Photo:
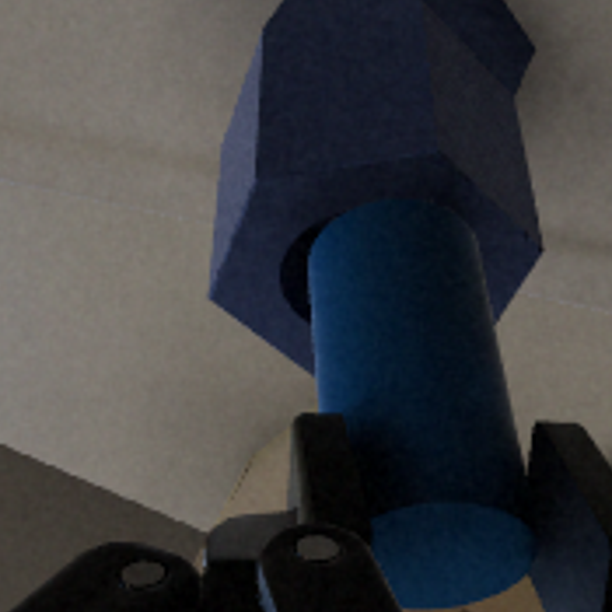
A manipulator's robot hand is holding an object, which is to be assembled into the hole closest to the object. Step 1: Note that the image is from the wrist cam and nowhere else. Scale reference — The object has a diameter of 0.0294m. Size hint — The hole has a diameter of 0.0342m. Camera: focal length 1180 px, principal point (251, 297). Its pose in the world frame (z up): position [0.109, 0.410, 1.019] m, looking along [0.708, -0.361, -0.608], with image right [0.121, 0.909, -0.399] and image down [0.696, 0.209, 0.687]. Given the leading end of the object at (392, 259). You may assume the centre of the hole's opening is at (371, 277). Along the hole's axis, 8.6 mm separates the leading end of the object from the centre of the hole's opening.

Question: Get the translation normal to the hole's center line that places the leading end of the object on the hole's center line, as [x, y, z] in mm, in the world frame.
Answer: [12.6, -3.7, 1.5]
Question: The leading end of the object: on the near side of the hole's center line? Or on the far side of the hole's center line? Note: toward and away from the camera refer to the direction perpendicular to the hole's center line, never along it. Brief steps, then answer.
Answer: Leading end at (392, 259), hole at (371, 277)
Gap along the axis ≈ 8.6 mm
Pushed straight in, it lands at (390, 226)
Its miss has a component of 50.2 px to the near side
Scale that way ≈ 3.97 px/mm
Offset = 50.2 / 3.97 = 12.6 mm
So: Near side
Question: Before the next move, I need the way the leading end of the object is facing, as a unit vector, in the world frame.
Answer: [-0.03, -0.41, -0.91]
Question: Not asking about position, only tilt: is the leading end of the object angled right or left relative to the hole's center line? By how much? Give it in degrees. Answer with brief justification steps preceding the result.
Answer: Leading end at (392, 259)
50 mm back along its center line: (426, 505)
If it were straight, that would be at (408, 500)
The difference has a component of 18.1 px right
At about 6.99 px/mm, that's 18.1 / 6.99 = 2.6 mm
Its rear end leans asin(2.6 / 50) = 3° that way, so its leading end points left
So: Left, 3°
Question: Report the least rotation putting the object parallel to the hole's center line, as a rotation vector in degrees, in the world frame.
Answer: [3, -2, 1]
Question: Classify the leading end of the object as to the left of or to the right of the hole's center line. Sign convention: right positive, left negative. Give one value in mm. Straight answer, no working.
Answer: 4.0
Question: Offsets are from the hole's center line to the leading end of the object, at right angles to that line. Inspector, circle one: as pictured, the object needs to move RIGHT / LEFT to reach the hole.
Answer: Left
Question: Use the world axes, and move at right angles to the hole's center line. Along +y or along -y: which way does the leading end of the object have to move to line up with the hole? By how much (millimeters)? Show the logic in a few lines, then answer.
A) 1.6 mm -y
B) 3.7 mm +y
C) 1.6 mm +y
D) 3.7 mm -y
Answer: Move right ≈ -4.0 mm, along [0.00, 0.93, -0.37]
Move to the far side ≈ 12.6 mm, along [1.00, 0.00, 0.00]
y: -4.0 × 0.93 + 12.6 × 0.0 = -3.7 mm
So: D
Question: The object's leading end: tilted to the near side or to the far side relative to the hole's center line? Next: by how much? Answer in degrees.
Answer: Near side, 2°
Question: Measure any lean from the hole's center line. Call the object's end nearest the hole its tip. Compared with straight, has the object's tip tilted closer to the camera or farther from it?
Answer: Closer to the camera.
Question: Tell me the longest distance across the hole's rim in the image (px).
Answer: 185 px
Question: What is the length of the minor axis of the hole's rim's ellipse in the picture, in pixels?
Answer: 130 px
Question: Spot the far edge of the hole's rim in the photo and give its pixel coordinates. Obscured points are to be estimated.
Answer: (375, 339)
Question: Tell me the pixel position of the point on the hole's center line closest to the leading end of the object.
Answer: (373, 310)
